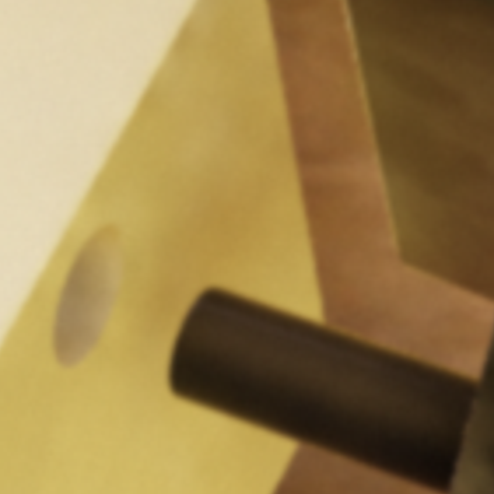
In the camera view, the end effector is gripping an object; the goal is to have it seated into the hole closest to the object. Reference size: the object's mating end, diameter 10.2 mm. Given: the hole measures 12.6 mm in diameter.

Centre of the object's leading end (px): [190, 339]
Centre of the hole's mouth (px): [89, 296]
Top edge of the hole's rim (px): [113, 225]
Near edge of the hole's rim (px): [62, 287]
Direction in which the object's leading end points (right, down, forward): [-0.90, -0.33, 0.29]
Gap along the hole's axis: 7.8 mm
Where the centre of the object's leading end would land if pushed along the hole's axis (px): [109, 311]
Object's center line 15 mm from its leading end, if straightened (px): [351, 395]

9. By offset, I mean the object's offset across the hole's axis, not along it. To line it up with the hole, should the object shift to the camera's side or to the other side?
the camera's side

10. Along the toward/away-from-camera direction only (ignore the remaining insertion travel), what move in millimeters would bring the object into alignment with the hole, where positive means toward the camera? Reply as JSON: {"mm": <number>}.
{"mm": 5.9}
